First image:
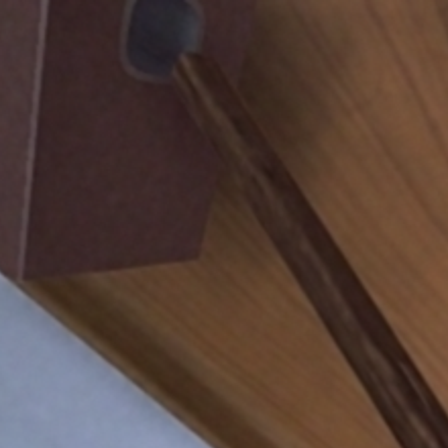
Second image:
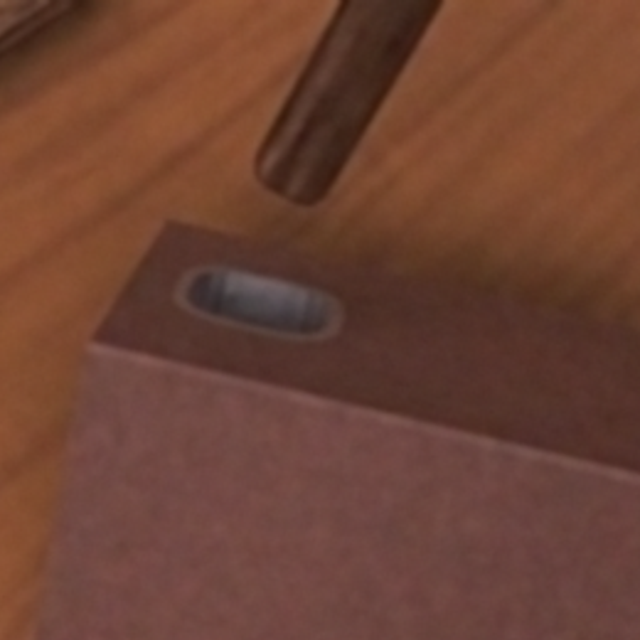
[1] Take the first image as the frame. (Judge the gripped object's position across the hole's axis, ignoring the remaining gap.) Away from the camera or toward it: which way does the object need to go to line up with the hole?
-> away
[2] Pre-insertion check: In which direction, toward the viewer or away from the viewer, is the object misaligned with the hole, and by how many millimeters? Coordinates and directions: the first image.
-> Toward the viewer, 4.1 mm
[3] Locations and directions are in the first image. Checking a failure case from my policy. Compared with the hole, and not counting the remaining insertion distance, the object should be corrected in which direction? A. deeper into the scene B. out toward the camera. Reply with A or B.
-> A
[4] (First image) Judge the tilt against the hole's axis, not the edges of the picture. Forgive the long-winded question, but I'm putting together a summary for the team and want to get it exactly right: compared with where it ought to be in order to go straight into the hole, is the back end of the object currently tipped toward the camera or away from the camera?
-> Toward
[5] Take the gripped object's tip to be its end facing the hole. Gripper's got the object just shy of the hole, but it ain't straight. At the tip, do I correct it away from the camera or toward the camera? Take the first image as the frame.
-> Toward
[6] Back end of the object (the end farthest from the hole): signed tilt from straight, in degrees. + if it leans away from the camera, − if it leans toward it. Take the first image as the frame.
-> -8°
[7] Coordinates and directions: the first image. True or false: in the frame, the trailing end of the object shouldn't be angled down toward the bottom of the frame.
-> True
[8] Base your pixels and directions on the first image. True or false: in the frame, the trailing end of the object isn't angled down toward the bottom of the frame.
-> False
